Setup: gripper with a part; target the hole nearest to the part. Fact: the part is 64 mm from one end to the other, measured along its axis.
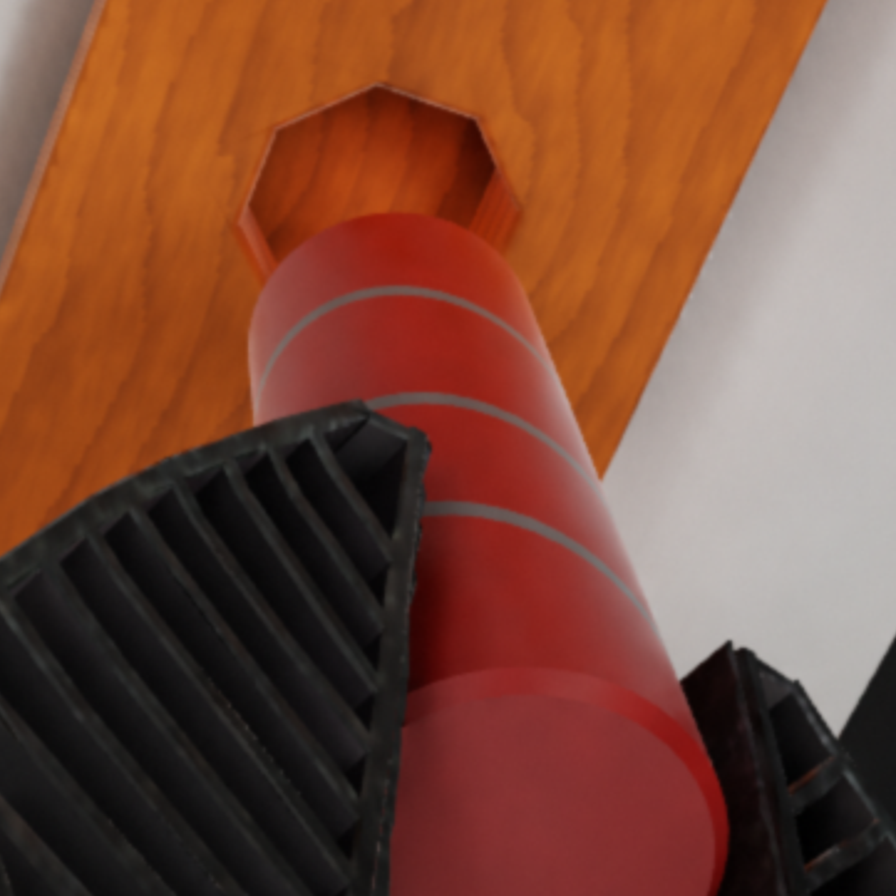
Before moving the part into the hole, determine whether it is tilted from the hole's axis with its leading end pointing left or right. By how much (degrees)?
Right, 1°
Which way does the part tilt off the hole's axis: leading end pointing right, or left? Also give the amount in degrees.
Right, 1°
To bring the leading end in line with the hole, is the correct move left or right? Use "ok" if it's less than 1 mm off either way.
Right
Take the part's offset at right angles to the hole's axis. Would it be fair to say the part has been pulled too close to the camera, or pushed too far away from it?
pulled
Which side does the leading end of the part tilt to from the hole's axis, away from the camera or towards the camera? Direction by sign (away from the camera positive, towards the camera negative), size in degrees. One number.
-1
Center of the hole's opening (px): (380, 221)
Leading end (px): (389, 339)
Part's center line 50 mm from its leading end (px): (474, 706)
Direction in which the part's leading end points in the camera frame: [-0.03, -0.33, 0.94]
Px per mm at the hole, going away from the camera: 9.4
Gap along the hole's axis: 30.6 mm
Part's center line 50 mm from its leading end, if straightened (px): (481, 688)
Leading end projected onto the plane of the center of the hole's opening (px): (355, 208)
